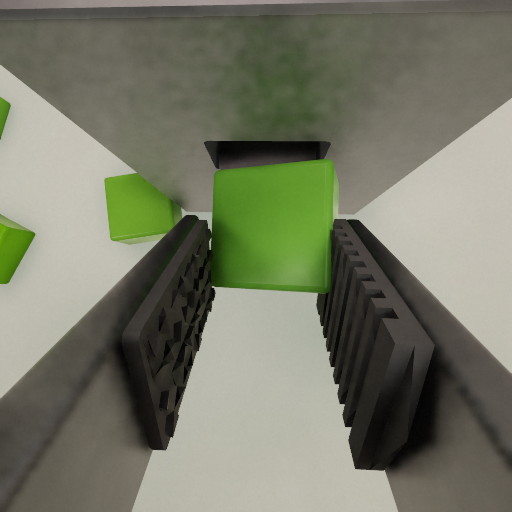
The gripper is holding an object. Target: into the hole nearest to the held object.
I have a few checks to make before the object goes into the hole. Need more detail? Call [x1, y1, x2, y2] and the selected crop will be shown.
[110, 70, 420, 380]
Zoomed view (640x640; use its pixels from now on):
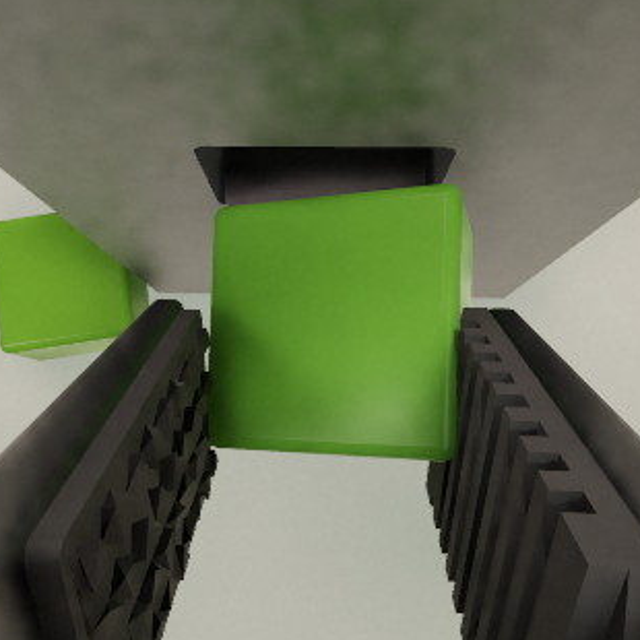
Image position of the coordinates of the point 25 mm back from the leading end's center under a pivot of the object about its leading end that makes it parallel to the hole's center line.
(342, 419)
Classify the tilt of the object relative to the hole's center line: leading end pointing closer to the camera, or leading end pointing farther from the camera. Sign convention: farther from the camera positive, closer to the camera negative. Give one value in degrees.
-1
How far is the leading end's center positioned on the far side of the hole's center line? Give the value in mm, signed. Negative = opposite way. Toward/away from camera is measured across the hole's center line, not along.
-0.6
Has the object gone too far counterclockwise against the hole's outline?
Yes
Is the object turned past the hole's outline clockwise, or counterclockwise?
counterclockwise
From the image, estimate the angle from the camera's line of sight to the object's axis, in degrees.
71 degrees
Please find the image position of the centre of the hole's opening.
(323, 180)
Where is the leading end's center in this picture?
(347, 216)
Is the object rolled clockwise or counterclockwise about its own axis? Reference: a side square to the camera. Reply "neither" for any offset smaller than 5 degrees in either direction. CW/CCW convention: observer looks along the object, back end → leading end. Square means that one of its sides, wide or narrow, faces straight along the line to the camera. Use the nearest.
Counterclockwise
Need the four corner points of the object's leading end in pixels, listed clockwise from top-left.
(210, 204), (461, 177), (473, 228), (267, 244)
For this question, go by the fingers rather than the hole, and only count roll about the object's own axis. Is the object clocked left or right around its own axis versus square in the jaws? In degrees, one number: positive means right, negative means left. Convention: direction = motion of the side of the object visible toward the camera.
-19
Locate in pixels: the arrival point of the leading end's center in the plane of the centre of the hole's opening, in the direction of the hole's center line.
(347, 178)
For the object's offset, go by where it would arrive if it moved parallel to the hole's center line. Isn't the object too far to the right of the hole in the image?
Yes
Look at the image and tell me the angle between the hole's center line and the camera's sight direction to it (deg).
66 degrees
